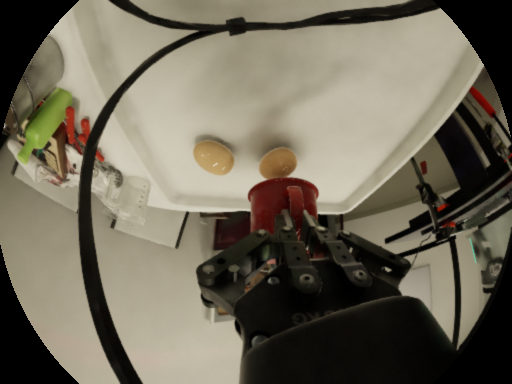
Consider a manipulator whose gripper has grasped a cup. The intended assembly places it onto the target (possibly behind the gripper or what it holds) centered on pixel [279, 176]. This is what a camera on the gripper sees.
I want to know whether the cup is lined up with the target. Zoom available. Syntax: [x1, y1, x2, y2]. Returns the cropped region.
[220, 130, 350, 260]
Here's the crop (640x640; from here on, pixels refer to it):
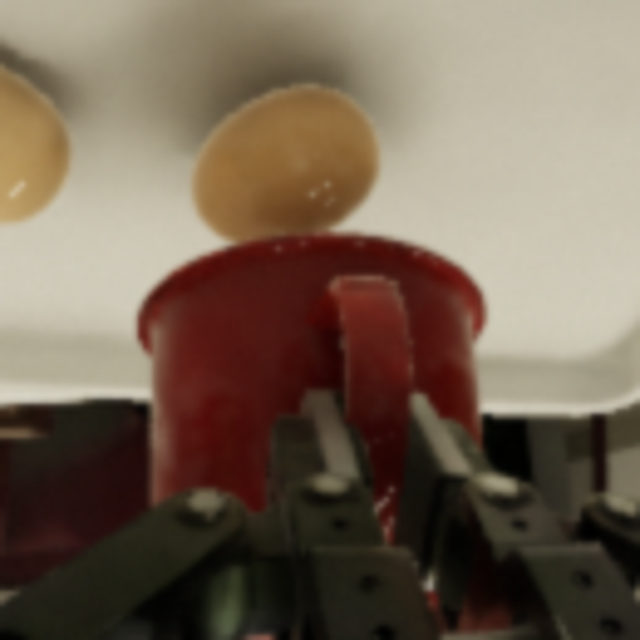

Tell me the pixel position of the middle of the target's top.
(294, 228)

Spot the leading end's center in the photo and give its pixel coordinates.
(310, 321)

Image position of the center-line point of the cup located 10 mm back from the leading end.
(312, 356)

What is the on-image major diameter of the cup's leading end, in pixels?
342

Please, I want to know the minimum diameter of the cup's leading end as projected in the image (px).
160

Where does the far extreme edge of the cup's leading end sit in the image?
(312, 389)

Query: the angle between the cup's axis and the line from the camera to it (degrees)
63

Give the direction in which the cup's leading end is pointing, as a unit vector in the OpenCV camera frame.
[0.02, -0.88, 0.48]

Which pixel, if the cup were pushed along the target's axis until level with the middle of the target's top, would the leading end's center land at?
(304, 224)
